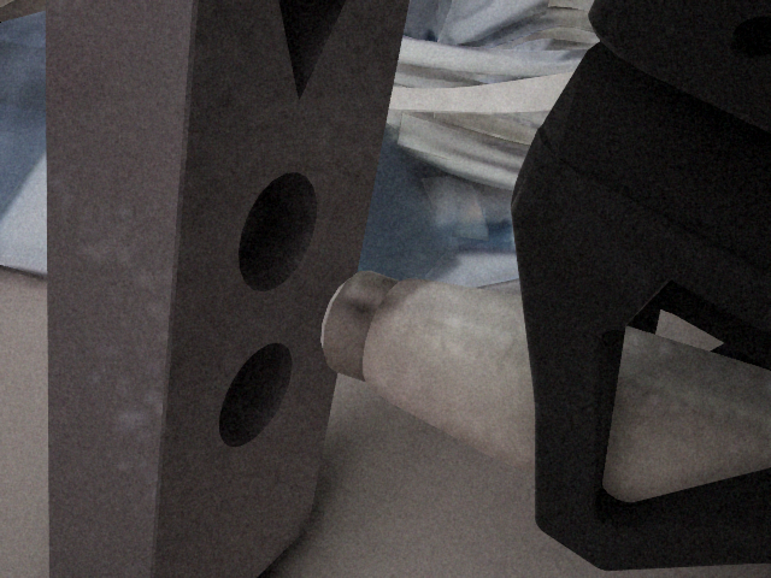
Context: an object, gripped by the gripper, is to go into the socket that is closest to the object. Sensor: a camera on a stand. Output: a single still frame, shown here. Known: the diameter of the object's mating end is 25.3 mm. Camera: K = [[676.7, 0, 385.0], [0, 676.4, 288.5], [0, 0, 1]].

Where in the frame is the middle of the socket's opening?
x=280, y=233
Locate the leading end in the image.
x=345, y=318
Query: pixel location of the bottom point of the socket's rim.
x=255, y=291
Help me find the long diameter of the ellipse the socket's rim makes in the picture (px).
124
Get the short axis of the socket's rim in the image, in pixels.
68
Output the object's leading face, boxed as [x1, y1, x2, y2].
[316, 271, 372, 365]
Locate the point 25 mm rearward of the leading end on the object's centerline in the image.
x=450, y=354
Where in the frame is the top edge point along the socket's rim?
x=304, y=175
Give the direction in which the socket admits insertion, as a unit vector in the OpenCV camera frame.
[-0.86, -0.35, 0.38]
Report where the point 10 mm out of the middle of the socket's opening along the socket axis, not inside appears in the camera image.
x=315, y=247
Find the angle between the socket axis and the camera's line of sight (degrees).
57.8
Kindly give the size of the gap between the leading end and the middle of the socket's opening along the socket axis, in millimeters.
25.5
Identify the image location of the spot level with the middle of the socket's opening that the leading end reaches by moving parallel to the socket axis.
x=252, y=277
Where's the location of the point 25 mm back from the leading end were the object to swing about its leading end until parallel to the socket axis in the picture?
x=449, y=364
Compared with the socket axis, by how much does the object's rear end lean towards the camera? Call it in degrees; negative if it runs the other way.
3.8
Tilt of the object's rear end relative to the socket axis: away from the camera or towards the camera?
towards
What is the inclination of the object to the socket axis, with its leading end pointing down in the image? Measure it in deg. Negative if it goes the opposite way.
4.2
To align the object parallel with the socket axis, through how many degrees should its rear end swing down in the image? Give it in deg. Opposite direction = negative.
4.2
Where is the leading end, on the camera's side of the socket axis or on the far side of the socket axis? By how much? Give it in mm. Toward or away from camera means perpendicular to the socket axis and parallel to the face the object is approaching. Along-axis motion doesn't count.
3.4 mm to the camera's side
